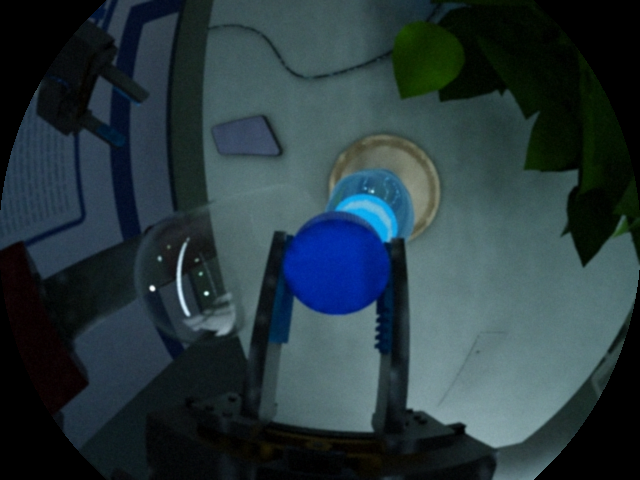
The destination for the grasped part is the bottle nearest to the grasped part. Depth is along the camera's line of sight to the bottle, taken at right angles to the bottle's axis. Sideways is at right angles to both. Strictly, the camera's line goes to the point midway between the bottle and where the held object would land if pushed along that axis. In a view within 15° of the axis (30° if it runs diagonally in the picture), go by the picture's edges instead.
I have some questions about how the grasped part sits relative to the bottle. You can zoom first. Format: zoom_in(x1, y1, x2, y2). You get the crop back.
zoom_in(270, 180, 430, 340)
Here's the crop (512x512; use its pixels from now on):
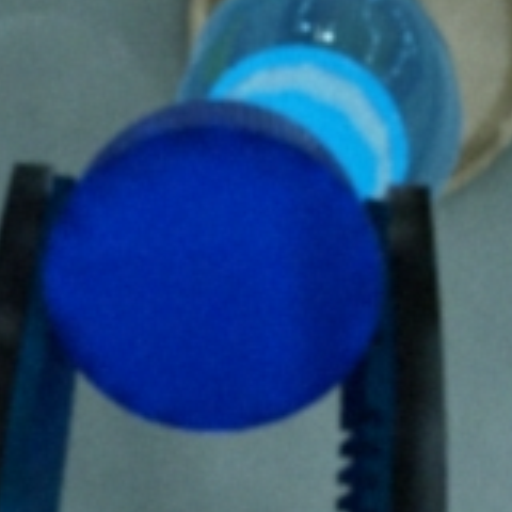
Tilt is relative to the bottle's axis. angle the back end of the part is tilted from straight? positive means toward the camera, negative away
+7°
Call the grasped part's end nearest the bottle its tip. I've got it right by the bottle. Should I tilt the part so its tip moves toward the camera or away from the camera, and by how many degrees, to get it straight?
Tip toward the camera, 7°
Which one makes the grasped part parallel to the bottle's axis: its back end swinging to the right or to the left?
Left
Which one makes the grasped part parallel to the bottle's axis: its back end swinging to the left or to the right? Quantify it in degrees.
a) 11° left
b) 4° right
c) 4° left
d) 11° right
a
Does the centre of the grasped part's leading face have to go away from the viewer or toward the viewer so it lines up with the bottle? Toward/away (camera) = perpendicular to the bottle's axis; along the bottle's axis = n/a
Toward
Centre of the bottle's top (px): (282, 185)
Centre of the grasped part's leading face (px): (216, 236)
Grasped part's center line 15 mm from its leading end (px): (213, 281)
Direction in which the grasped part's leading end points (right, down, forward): [0.10, -0.31, 0.94]
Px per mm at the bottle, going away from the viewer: 5.6
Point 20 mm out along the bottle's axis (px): (260, 230)
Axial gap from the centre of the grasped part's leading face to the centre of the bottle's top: 20.8 mm
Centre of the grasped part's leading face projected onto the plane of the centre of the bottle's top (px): (246, 190)
